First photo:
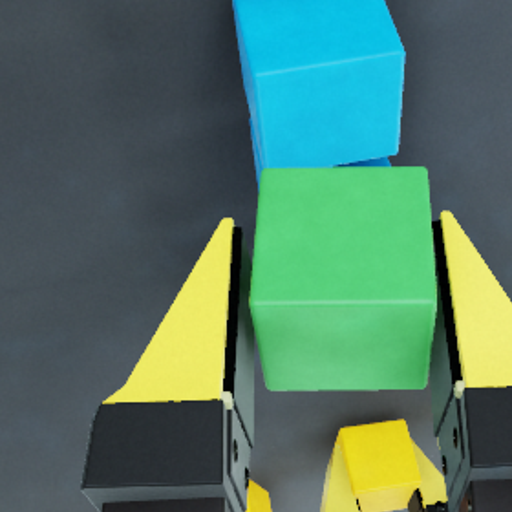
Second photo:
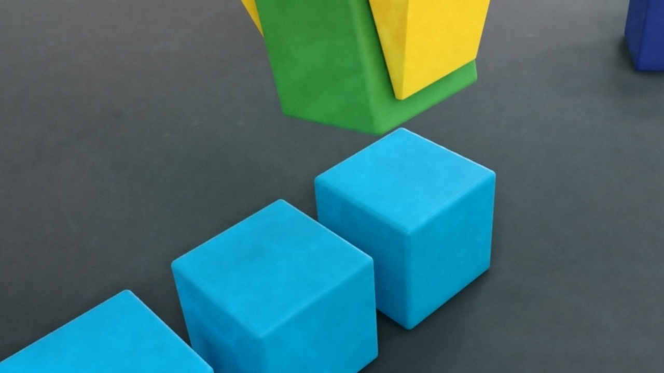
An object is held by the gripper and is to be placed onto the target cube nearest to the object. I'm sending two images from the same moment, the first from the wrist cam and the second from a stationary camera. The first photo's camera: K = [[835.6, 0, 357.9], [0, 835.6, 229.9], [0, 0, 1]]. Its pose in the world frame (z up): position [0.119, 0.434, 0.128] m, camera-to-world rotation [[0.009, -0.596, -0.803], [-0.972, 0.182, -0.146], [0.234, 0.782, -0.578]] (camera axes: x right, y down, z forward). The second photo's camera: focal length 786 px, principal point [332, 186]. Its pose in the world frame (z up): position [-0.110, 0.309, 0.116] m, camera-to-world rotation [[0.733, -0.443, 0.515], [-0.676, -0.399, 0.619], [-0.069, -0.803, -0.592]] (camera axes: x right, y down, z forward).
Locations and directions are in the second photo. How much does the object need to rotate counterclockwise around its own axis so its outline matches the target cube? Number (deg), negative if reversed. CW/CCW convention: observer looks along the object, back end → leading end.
-1

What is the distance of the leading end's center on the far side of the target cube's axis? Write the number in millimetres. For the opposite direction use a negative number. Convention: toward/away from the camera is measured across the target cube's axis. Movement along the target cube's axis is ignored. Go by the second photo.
-2.2

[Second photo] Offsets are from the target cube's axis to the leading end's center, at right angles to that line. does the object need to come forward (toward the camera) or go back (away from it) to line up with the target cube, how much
back, 2.2 mm

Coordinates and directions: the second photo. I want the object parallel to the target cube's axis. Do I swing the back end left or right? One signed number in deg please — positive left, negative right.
-9

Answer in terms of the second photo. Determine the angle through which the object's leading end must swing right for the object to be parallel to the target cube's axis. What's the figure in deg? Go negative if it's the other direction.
-9

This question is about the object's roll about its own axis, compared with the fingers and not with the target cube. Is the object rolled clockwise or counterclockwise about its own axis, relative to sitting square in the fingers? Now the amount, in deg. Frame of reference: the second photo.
0°

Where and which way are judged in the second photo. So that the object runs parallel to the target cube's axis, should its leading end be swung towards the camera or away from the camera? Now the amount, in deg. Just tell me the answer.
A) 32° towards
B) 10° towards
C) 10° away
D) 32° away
C

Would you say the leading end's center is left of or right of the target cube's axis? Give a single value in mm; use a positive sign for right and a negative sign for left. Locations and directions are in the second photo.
-5.0

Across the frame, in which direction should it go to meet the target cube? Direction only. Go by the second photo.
right
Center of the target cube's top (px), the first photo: [331, 119]
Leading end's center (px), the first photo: [345, 216]
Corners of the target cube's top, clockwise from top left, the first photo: [251, 75], [407, 51], [399, 156], [264, 180]
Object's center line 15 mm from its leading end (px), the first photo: [345, 280]
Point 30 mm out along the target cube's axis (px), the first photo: [367, 235]
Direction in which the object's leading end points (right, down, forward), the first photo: [-0.01, -0.79, 0.61]
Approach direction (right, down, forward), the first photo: [-0.23, -0.78, 0.58]
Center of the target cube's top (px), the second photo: [404, 174]
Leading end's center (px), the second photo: [379, 99]
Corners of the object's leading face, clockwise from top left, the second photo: [281, 117], [379, 68], [480, 81], [379, 138]
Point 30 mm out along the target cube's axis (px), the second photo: [401, 56]
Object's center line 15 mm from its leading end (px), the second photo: [365, 31]
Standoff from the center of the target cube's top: 21.1 mm
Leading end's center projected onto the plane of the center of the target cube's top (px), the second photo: [382, 180]
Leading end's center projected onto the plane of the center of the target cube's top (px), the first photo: [322, 138]

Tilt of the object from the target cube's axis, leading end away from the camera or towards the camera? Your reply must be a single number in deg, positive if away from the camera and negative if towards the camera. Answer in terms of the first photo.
4

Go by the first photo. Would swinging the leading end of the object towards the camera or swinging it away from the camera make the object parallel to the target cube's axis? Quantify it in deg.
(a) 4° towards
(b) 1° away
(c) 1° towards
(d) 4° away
a
